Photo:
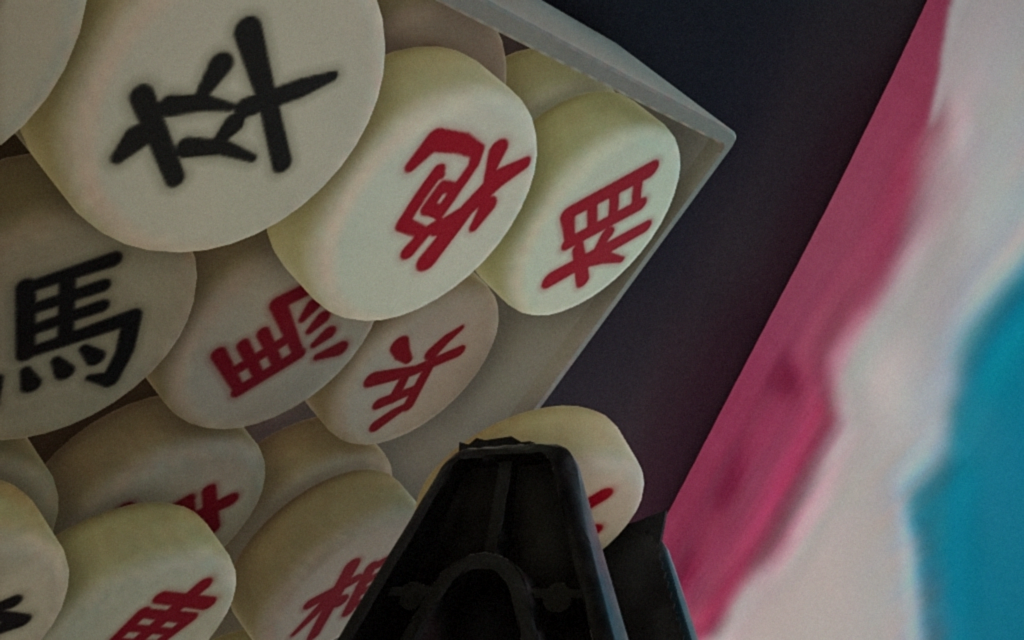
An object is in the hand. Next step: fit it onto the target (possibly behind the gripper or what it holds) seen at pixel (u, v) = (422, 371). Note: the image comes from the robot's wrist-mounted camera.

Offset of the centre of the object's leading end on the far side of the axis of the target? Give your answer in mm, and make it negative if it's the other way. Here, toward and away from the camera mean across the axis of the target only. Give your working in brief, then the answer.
Leading end at (514, 473), target at (422, 371)
Gap along the axis ≈ 17.2 mm
Pushed straight on, it lands at (428, 379)
Its miss has a component of 10.0 px away from the camera
Scale that way ≈ 3.83 px/mm
Offset = 10.0 / 3.83 = 2.6 mm
So: 2.6

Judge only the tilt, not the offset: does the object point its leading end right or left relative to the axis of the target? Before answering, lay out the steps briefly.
Leading end at (514, 473)
10 mm back along its center line: (549, 541)
If it were straight, that would be at (569, 532)
The difference has a component of 21.2 px left
At about 8.8 px/mm, that's 21.2 / 8.8 = 2.4 mm
Its rear end leans asin(2.4 / 10) = 14° that way, so its leading end points right
So: right

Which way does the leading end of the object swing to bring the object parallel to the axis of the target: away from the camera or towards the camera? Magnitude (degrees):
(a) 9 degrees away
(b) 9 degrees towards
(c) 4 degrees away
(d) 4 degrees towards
b
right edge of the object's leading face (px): (609, 415)
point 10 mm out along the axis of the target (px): (472, 425)
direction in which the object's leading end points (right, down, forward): [-0.39, -0.70, 0.60]
